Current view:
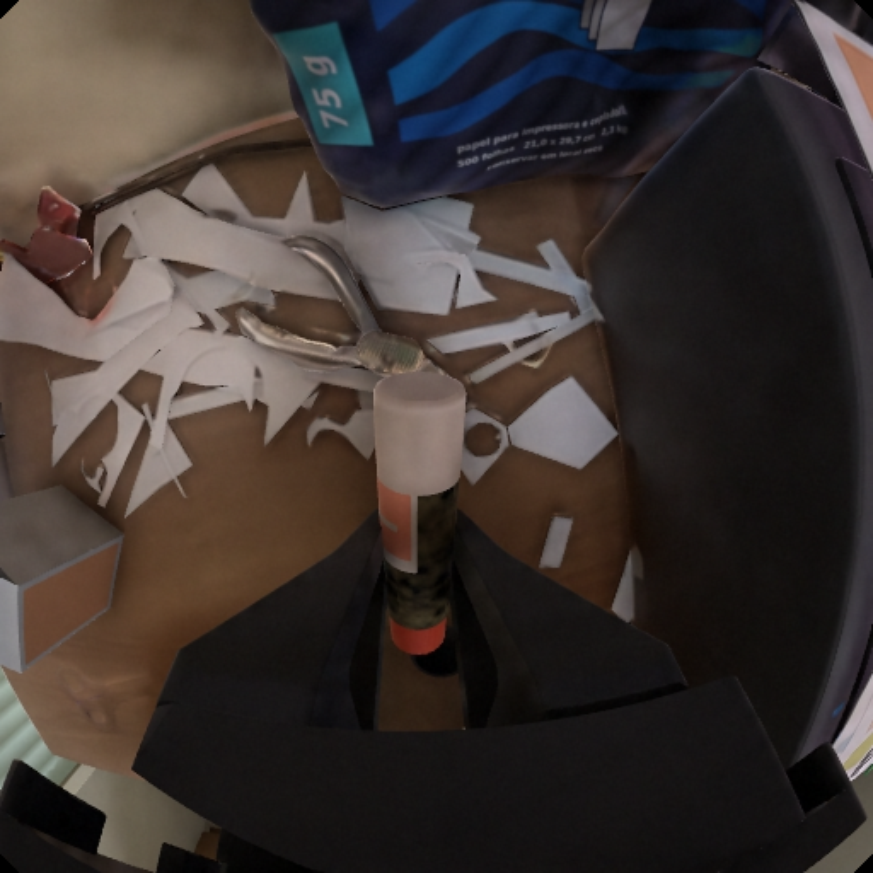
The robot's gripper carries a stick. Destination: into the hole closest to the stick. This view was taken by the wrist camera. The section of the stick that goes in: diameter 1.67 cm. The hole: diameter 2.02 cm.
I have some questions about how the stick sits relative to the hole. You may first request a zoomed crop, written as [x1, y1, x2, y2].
[290, 480, 560, 750]
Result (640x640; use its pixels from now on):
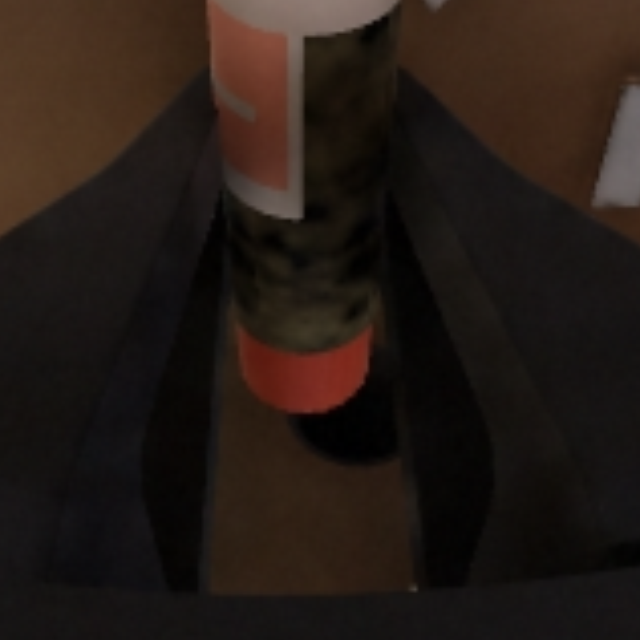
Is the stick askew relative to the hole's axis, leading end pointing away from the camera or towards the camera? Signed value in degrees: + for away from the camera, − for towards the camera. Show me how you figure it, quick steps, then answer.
If it were straight, the stick would be seen about 30° from end-on
It's seen about 34° from end-on
Its rear end leans 34 - 30 = 4° away from the camera, so its leading end points towards the camera
=> -4
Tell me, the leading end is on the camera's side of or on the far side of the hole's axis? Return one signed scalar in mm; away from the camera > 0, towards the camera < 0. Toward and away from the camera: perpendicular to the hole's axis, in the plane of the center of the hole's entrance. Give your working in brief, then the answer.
Leading end at (304, 364), hole at (358, 402)
Gap along the axis ≈ 21.8 mm
Pushed straight in, it lands at (304, 434)
Its miss has a component of 34.0 px towards the camera
Scale that way ≈ 5.64 px/mm
Offset = 34.0 / 5.64 = 6.0 mm
=> -6.0
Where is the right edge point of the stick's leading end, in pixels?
(368, 366)
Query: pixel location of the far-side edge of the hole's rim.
(359, 348)
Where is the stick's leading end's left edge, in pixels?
(240, 360)
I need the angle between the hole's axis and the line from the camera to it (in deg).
28°
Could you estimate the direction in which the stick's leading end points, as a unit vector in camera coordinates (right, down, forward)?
[-0.03, 0.88, 0.48]
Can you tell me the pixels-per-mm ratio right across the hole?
6.6
